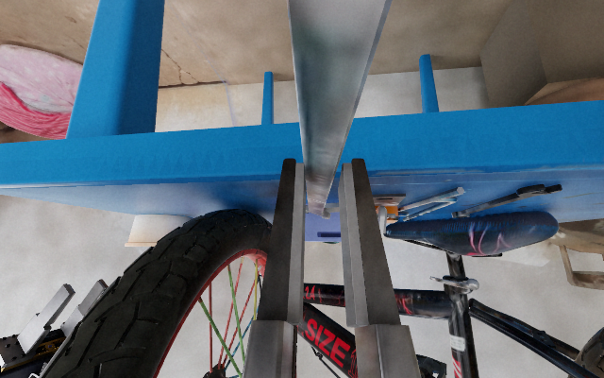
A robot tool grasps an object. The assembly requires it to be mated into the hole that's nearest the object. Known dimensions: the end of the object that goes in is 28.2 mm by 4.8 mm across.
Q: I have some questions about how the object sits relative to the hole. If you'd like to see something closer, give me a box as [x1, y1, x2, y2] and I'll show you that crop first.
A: [260, 150, 360, 250]
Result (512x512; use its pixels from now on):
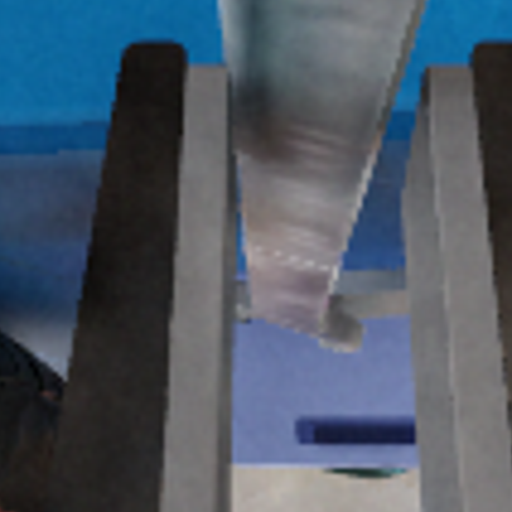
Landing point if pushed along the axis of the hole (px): (309, 349)
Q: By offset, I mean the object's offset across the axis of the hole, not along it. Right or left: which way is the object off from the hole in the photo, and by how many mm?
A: Left, 11 mm
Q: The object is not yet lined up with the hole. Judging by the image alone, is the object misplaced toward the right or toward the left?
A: Toward the left
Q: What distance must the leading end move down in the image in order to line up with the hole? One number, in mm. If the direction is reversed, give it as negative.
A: 18
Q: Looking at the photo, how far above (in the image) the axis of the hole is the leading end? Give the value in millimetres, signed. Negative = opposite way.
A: 18
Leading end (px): (286, 323)
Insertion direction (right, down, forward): [0.17, 0.23, 0.96]
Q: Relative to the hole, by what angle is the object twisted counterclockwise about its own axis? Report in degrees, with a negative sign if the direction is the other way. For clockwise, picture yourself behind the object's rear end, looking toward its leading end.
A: -17.3
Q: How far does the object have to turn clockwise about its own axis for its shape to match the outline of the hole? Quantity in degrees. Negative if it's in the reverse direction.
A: -17.3
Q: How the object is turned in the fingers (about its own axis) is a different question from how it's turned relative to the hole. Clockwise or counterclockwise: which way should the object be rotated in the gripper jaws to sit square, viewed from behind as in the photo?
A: Counterclockwise
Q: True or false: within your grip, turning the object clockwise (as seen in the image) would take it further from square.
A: True
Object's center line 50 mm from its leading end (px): (290, 285)
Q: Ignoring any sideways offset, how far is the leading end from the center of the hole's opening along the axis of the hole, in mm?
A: Unclear from nearly end-on: roughly 23 to 51 mm. A side view would help.
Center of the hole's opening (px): (362, 431)
